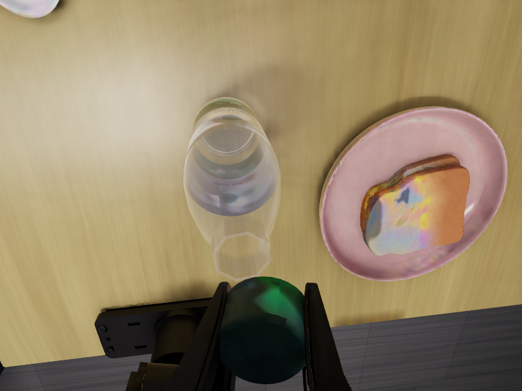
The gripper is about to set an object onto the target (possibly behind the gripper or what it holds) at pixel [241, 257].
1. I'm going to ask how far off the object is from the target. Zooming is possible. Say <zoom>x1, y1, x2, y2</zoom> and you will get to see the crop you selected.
<zoom>180, 221, 350, 391</zoom>
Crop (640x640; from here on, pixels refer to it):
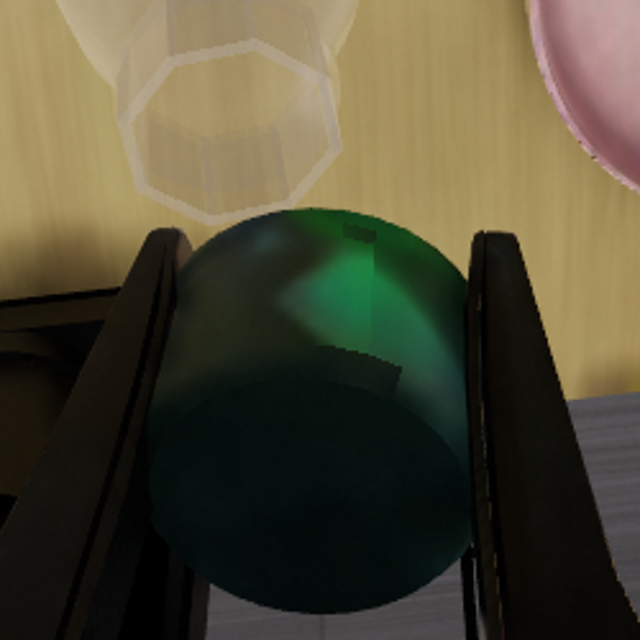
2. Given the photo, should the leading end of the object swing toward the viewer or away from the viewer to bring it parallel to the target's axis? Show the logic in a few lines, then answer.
If it were straight, the object would be seen about 46° from end-on
It's seen about 43° from end-on
Its back end leans 46 - 43 = 3° toward the viewer, so its leading end points away from the viewer
Final answer: Toward
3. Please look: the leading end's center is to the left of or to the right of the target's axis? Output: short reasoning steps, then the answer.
Leading end at (322, 342), target at (231, 135)
Gap along the axis ≈ 22.0 mm
Pushed straight on, it lands at (296, 197)
Its miss has a component of 54.8 px to the right
Scale that way ≈ 9.02 px/mm
Offset = 54.8 / 9.02 = 6.1 mm
Final answer: Right
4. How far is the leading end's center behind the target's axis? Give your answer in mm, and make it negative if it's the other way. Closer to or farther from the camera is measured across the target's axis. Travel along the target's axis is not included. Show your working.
Leading end at (322, 342), target at (231, 135)
Gap along the axis ≈ 22.0 mm
Pushed straight on, it lands at (296, 197)
Its miss has a component of 71.5 px away from the viewer
Scale that way ≈ 7.23 px/mm
Offset = 71.5 / 7.23 = 9.9 mm
Final answer: +9.9
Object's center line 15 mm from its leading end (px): (311, 467)
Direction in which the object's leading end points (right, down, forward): [0.07, -0.39, 0.92]
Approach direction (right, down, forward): [-0.12, -0.43, 0.89]
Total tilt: 12°
